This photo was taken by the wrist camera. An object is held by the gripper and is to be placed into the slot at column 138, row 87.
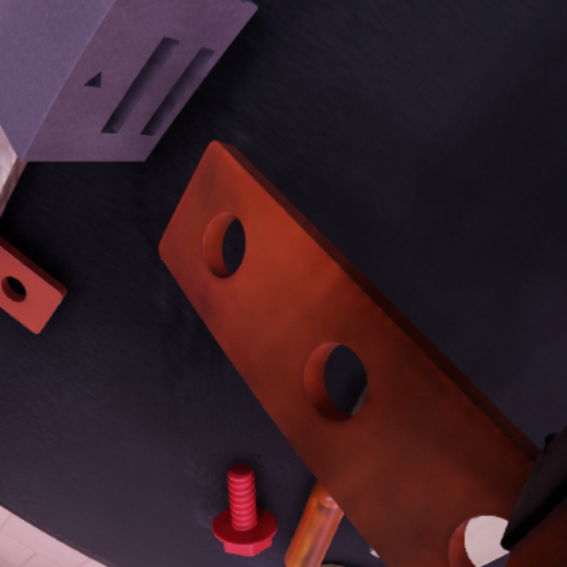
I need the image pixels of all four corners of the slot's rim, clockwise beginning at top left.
(164, 36), (180, 41), (117, 133), (100, 132)
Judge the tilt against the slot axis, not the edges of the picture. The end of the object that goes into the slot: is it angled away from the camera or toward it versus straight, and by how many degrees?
Away from the camera, 22°
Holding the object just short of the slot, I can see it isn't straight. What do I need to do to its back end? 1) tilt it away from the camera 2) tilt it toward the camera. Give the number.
1
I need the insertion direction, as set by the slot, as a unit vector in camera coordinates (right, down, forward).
[-0.62, -0.72, 0.30]
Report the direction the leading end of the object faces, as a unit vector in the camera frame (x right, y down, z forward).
[-0.55, -0.55, 0.63]
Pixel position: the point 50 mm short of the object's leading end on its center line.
(327, 363)
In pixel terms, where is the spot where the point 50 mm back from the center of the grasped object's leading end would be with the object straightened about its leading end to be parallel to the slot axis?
(339, 381)
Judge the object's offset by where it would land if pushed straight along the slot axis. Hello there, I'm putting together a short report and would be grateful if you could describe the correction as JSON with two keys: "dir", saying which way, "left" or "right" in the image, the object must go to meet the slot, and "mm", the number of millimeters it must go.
{"dir": "right", "mm": 6}
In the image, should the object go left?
No
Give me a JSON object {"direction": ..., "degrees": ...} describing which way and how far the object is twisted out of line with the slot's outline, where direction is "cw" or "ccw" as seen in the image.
{"direction": "ccw", "degrees": 2}
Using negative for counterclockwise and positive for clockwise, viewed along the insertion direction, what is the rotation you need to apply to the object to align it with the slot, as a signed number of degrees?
+2°
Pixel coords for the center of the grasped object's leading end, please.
(191, 197)
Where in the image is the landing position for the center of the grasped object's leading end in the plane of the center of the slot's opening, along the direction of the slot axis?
(115, 96)
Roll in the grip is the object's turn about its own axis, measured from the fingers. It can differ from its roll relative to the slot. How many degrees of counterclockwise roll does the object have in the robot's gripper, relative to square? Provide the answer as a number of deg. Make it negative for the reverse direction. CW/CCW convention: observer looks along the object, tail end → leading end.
1
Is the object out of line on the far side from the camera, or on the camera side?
On the camera side, 3 mm.
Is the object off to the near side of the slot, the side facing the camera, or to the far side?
near
